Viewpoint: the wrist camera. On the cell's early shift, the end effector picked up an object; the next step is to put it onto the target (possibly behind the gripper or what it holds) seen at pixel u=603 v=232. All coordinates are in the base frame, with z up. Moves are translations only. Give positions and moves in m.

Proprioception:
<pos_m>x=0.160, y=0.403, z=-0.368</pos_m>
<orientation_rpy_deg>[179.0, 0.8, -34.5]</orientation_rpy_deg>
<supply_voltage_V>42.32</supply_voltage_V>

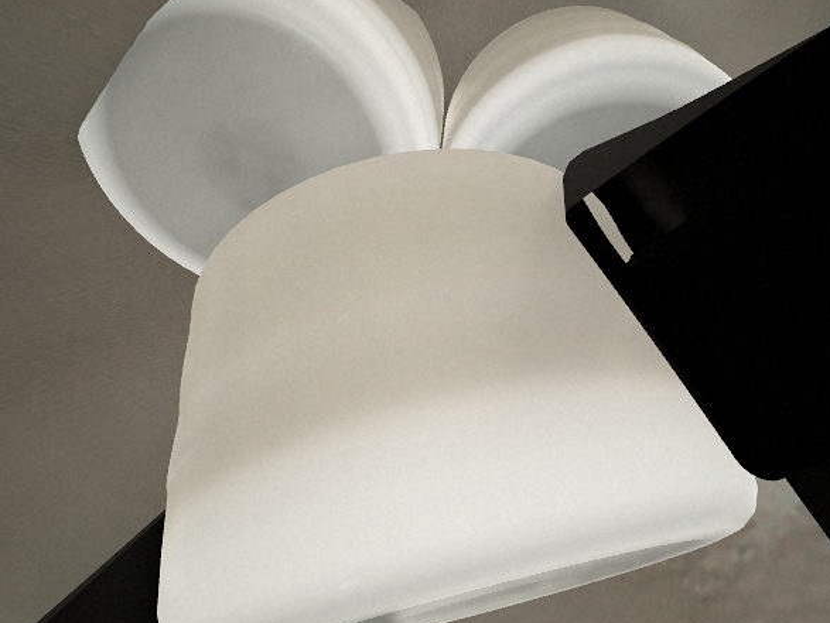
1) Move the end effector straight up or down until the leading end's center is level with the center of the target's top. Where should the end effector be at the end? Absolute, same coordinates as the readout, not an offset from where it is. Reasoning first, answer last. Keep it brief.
Now at x=0.160, y=0.403, z=-0.368
Move by x=0.000, y=0.000, z=-0.019
x: 0.160 + 0.000 = 0.160
y: 0.403 + 0.000 = 0.403
z: -0.368 - 0.019 = -0.387
Answer: x=0.160, y=0.403, z=-0.387

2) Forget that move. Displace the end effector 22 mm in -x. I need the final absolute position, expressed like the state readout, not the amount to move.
x=0.138, y=0.403, z=-0.368
